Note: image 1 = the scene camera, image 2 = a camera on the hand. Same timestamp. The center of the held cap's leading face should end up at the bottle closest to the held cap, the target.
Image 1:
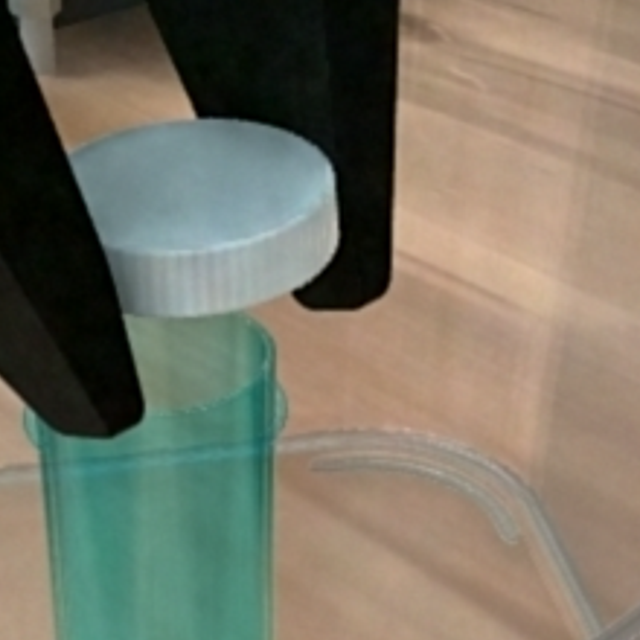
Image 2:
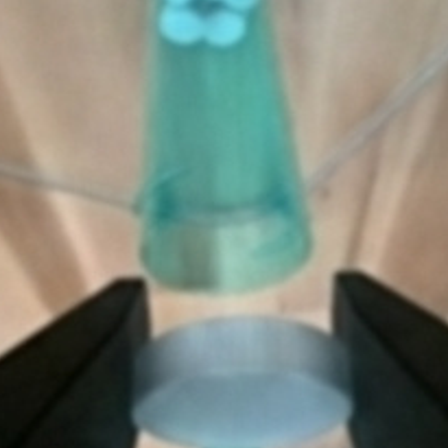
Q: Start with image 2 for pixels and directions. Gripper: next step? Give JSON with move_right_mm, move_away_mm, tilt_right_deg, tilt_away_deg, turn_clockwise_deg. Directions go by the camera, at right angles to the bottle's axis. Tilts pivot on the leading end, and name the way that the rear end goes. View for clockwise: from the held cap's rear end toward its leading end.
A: {"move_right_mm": -0.8, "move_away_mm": -4.9, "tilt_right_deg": 3, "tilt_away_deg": 2, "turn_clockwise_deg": 0}
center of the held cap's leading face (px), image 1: (191, 245)
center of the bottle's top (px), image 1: (154, 351)
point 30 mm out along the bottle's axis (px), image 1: (142, 54)
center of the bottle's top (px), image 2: (227, 255)
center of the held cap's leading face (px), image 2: (242, 364)
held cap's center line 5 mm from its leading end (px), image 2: (243, 404)
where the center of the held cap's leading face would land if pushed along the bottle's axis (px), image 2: (235, 273)
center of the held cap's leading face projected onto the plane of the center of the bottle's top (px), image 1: (195, 367)
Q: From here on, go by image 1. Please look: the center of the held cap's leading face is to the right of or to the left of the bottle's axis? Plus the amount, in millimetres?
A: 4 mm right
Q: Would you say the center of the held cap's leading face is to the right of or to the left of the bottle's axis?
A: right
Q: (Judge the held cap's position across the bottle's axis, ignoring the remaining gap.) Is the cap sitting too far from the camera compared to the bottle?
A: No
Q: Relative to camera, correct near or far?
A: Far
